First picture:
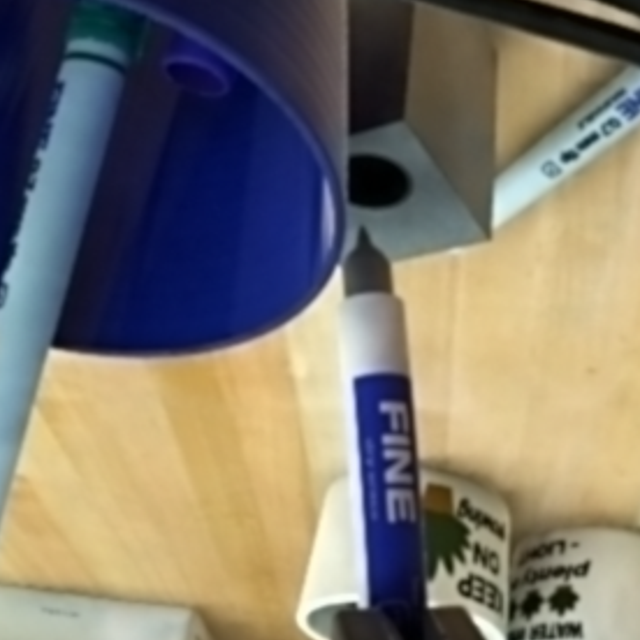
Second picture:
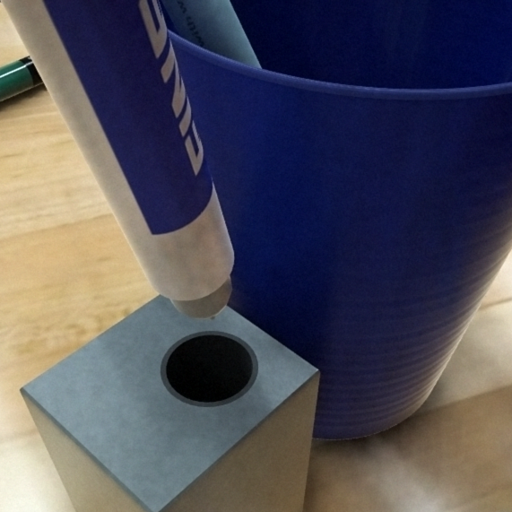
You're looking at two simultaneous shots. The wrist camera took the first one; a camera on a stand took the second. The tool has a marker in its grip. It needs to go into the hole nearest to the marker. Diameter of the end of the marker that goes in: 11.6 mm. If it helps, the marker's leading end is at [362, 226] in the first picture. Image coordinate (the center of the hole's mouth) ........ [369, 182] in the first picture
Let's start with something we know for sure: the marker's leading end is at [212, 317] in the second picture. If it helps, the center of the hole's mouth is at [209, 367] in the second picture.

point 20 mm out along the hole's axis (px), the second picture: [202, 276]
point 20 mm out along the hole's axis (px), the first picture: [357, 271]
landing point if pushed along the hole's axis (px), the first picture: [368, 178]
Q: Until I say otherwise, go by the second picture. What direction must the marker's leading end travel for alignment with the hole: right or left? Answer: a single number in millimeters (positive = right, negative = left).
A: -1.0
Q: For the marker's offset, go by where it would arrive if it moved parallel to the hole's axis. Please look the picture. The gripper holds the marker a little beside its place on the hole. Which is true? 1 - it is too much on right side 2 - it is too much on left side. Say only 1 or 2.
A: 1
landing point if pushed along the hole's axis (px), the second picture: [215, 364]
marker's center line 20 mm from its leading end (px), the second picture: [180, 238]
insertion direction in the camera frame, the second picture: [-0.02, 0.64, 0.77]
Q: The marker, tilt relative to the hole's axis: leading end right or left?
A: right
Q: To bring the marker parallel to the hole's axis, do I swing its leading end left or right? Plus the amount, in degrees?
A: 9° left
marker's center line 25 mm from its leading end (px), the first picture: [375, 362]
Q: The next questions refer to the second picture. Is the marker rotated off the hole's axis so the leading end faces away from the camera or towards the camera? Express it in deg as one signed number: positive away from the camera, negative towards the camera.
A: 13
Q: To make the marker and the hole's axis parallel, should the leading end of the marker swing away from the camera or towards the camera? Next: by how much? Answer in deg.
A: 13° towards
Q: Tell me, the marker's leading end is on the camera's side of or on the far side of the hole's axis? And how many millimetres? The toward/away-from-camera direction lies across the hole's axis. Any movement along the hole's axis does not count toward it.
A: 0.4 mm to the far side
